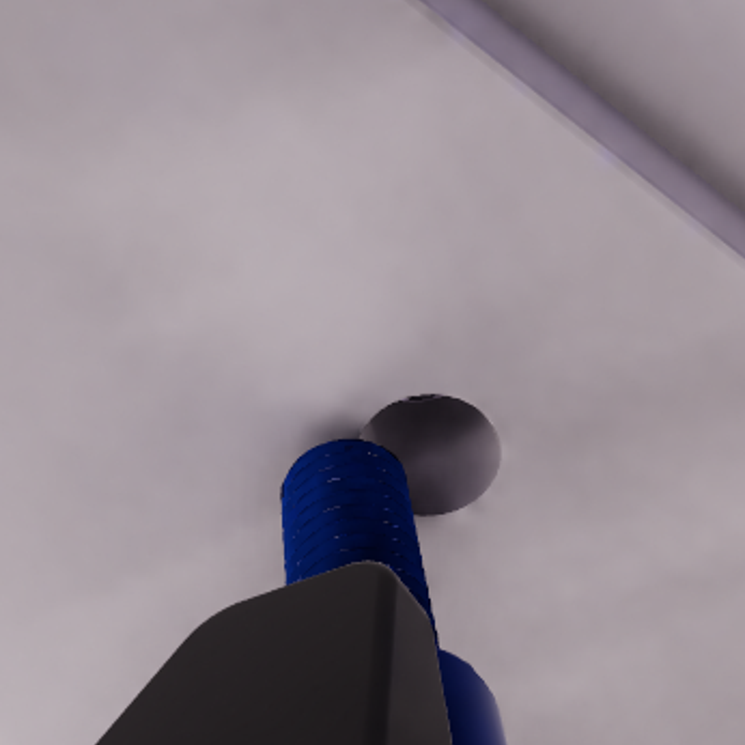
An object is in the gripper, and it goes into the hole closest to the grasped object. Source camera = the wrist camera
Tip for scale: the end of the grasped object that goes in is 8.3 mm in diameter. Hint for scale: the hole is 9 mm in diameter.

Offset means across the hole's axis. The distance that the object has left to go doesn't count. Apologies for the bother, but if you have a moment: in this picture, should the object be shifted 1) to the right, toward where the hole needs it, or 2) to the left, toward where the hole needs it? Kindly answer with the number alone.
1
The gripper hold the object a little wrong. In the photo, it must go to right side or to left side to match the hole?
Right side
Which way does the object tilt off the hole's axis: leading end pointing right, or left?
Left
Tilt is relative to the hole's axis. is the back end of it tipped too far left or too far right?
right
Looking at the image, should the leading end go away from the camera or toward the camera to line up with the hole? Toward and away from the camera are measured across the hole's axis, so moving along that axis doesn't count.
Toward
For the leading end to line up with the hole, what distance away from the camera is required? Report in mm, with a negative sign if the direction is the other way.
-0.9
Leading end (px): [344, 486]
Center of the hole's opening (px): [428, 458]
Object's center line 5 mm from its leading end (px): [349, 537]
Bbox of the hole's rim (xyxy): [358, 398, 499, 515]
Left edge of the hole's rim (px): [357, 462]
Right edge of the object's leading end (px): [408, 480]
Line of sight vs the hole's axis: 36°
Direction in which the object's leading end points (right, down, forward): [-0.09, -0.39, 0.92]
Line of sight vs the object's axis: 37°
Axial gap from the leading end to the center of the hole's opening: 1.3 mm
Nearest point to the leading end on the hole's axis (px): [429, 470]
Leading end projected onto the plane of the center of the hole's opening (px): [343, 474]
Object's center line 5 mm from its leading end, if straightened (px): [344, 537]
